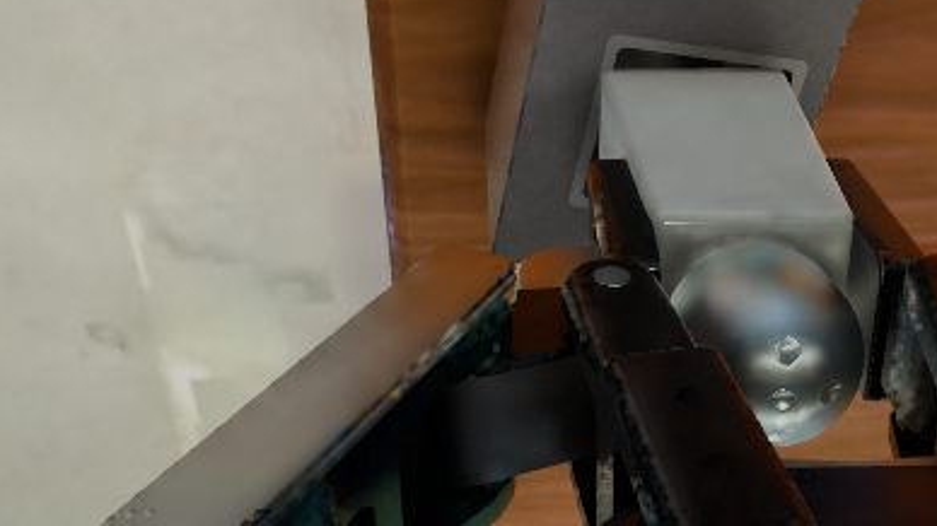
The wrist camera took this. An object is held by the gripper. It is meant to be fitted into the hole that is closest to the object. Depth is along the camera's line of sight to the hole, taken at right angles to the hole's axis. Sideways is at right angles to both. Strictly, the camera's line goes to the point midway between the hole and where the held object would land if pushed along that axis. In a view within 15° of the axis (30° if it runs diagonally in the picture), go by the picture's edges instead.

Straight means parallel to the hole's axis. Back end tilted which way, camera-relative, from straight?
Toward the camera.

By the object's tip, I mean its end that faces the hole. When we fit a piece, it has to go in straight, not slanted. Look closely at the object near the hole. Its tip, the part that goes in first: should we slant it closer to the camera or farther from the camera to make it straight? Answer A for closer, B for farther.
A

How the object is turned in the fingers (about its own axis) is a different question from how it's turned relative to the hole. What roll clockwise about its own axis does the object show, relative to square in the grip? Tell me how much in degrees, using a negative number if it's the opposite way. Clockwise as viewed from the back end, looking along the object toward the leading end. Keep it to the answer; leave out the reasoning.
0.9

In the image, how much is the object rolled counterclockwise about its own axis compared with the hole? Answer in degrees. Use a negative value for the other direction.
10.3

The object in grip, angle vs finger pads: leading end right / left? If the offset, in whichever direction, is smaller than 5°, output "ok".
ok

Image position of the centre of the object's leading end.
(687, 151)

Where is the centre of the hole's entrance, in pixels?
(685, 136)

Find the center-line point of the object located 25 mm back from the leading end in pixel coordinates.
(709, 207)

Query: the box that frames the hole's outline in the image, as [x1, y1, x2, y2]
[581, 46, 795, 217]

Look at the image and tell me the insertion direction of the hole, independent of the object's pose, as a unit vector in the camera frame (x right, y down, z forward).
[-0.04, -0.48, 0.87]

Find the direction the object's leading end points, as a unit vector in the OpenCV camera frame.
[0.01, -0.33, 0.94]

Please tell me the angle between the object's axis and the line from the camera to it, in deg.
24.4

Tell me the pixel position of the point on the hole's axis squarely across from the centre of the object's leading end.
(690, 150)

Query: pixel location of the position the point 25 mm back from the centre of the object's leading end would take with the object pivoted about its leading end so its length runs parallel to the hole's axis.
(715, 227)

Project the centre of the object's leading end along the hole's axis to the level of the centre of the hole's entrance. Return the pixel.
(682, 137)
